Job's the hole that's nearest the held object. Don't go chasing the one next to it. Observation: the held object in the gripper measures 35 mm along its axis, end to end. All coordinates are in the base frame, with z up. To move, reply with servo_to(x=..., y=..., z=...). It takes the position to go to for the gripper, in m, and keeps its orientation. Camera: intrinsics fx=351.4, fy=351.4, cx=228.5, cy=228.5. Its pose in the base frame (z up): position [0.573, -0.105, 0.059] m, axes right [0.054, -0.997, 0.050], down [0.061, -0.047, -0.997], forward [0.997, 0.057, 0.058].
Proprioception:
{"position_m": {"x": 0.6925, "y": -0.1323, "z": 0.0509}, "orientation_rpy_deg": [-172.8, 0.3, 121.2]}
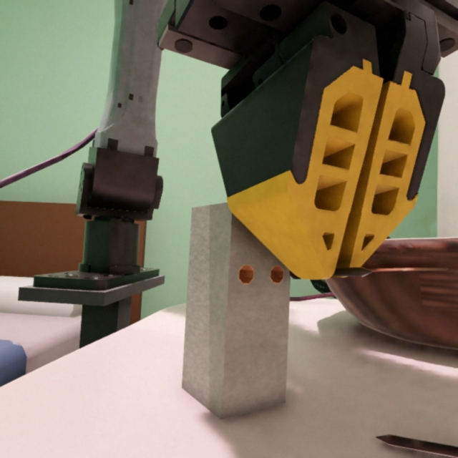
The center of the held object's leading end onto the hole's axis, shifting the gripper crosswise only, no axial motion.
servo_to(x=0.6909, y=-0.1302, z=0.0492)
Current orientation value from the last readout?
[-172.8, 0.3, 121.2]
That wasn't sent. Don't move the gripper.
servo_to(x=0.6925, y=-0.1323, z=0.0509)
